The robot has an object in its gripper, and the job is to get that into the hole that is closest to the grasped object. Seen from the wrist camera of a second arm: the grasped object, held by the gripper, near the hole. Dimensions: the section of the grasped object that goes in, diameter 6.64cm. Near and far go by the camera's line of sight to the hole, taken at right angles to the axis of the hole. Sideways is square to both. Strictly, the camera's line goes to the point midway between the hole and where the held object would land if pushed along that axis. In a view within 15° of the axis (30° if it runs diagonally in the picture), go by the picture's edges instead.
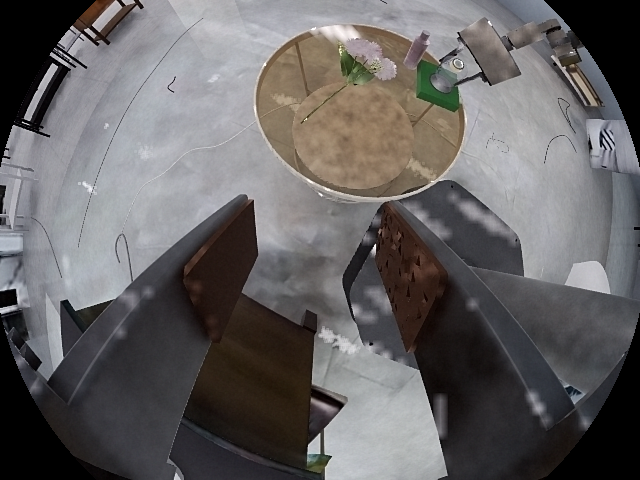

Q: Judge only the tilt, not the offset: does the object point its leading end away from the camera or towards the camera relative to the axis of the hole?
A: away

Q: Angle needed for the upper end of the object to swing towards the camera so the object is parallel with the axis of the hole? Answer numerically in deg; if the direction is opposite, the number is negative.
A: -22

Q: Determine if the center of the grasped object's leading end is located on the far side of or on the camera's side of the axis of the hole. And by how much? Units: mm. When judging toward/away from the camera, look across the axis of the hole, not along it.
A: Unclear from this view: somewhere between 10.0 mm to the camera's side and 10.0 mm to the far side. I'd look again from closer, or from another side.

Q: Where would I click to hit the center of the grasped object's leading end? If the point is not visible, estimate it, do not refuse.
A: (446, 76)

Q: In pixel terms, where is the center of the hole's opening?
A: (441, 83)

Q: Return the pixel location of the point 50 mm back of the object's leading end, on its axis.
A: (452, 70)

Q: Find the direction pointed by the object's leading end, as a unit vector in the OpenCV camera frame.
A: [0.20, -0.34, 0.92]

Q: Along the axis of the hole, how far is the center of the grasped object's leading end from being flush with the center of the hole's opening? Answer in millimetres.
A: Can't tell exactly at this size: about 0 to 59 mm. A closer look would help.

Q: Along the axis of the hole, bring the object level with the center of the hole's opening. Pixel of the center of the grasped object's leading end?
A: (441, 83)

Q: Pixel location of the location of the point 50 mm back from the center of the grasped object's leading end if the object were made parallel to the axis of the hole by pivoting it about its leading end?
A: (454, 65)
